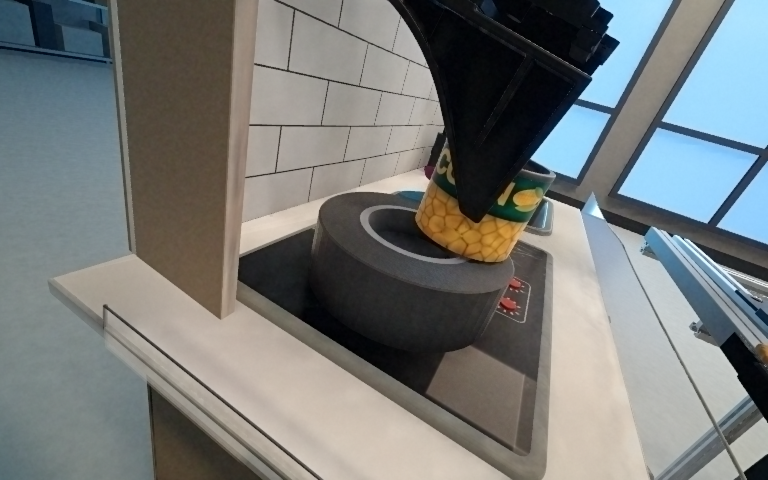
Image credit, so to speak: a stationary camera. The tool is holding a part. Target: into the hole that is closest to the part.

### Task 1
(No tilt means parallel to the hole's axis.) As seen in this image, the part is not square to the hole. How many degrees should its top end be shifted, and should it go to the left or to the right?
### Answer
3 degrees, to the left
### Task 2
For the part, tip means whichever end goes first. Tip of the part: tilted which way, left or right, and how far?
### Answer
3° to the left
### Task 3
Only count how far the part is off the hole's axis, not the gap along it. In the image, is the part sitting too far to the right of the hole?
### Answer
Yes
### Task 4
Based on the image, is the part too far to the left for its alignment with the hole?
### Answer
No
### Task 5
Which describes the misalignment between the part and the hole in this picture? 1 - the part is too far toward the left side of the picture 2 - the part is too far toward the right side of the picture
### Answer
2
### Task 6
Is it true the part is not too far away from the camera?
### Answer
No
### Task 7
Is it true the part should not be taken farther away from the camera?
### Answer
Yes
